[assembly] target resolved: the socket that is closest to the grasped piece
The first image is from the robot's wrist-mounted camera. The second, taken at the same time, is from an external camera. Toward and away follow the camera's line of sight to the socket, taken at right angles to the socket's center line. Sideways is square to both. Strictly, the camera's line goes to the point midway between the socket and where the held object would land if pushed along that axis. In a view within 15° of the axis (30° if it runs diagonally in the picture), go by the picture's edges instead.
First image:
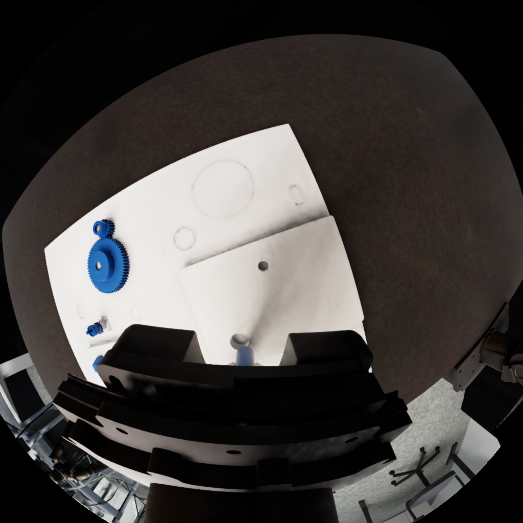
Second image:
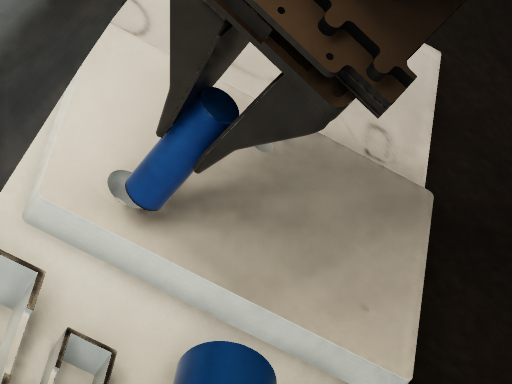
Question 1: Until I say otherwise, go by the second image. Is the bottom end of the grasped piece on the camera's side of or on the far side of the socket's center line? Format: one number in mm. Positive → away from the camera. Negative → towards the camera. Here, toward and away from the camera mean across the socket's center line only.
-8.7
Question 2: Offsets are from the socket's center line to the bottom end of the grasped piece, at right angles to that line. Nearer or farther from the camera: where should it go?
farther
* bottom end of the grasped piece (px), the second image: (144, 193)
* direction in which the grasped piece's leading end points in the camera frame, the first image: [-0.06, 0.00, 1.00]
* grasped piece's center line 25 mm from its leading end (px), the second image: (181, 150)
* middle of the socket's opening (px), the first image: (239, 341)
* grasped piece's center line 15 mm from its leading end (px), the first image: (245, 361)
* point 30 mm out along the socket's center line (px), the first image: (235, 356)
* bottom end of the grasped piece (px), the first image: (245, 354)
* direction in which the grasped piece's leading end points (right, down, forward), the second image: [-0.53, 0.59, 0.61]
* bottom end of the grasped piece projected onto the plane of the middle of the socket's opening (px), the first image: (246, 349)
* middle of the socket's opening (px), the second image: (129, 188)
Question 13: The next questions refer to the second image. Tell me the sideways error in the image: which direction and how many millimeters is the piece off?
Right, 5.1 mm
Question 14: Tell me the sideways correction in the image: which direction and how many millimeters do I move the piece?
Left, 5.1 mm
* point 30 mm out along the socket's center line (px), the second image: (168, 134)
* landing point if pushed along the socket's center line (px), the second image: (132, 210)
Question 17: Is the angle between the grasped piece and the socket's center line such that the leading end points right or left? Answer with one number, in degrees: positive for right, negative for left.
-3.8
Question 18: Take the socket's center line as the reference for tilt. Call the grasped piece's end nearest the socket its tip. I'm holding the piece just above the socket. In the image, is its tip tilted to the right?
No
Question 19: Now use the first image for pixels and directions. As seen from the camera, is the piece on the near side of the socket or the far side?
far
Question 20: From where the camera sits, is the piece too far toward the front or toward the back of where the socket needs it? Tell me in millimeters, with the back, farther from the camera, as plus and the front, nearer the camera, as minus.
+6.5 mm
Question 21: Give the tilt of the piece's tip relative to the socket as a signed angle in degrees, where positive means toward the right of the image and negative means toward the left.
-3.4°
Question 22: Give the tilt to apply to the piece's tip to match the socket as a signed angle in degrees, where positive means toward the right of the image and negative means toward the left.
+3.4°
